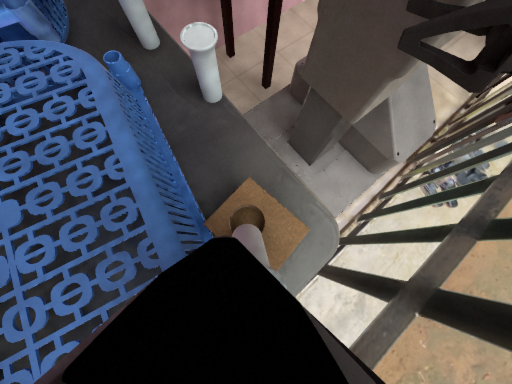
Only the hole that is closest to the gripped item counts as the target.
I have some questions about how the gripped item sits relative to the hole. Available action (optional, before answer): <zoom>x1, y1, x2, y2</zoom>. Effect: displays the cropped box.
<zoom>170, 180, 290, 300</zoom>
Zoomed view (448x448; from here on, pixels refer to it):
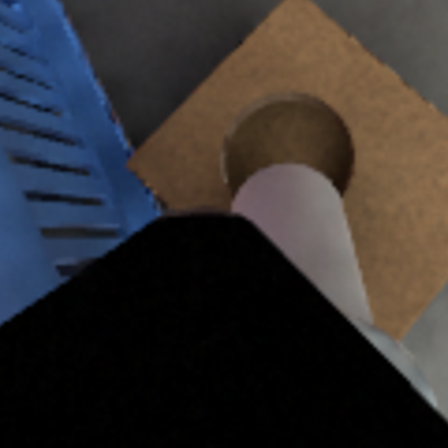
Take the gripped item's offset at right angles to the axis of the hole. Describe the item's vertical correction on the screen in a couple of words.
Move it up
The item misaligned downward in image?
Yes
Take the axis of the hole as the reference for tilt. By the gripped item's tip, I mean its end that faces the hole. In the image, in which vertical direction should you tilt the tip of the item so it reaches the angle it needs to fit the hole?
Down
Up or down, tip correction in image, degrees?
Down 24°
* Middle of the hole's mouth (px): (287,156)
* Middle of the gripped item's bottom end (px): (287,216)
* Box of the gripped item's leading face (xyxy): [231, 162, 343, 269]
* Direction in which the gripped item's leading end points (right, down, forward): [-0.06, -0.14, 0.99]
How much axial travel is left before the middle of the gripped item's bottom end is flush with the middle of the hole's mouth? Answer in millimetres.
Unclear when looking along the axis: roughly 4 to 20 mm. A side view would settle it.
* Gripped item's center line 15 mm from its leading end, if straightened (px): (287,213)
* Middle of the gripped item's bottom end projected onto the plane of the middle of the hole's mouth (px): (287,217)
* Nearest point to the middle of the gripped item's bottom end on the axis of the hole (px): (287,153)
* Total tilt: 24°
